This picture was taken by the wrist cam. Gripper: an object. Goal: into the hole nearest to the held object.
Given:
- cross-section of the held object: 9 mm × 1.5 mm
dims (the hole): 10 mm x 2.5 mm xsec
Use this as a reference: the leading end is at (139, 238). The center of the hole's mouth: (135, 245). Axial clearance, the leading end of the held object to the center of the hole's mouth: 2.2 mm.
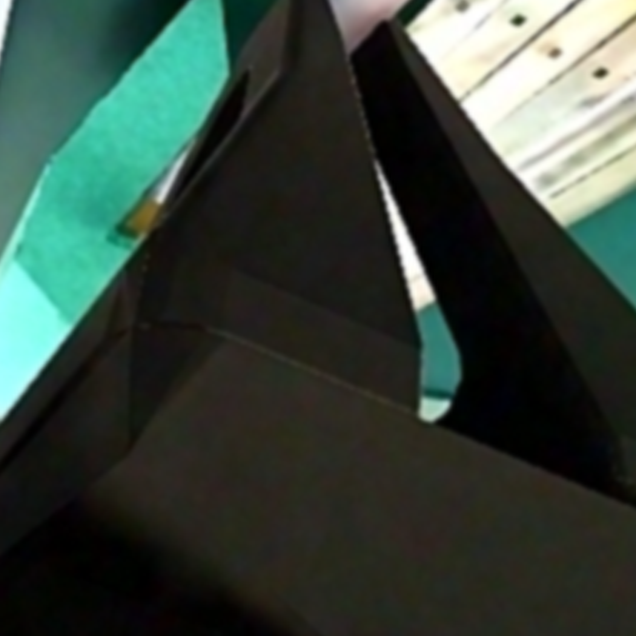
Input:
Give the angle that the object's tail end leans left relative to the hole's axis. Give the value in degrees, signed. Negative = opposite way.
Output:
-6
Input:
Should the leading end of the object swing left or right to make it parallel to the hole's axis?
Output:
Right
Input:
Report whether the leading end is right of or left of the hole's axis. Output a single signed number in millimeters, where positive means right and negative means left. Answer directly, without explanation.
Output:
0
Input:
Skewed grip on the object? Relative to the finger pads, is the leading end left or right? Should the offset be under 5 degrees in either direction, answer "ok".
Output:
ok
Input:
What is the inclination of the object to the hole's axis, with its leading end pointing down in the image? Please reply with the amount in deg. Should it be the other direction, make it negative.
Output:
1
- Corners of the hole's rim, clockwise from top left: (109, 228), (164, 250), (161, 263), (105, 241)
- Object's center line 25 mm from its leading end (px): (203, 168)
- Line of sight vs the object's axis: 34 degrees
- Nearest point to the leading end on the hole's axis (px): (139, 240)
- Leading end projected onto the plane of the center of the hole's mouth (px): (135, 244)
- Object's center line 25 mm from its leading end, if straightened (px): (187, 168)
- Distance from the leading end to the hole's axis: 0 mm
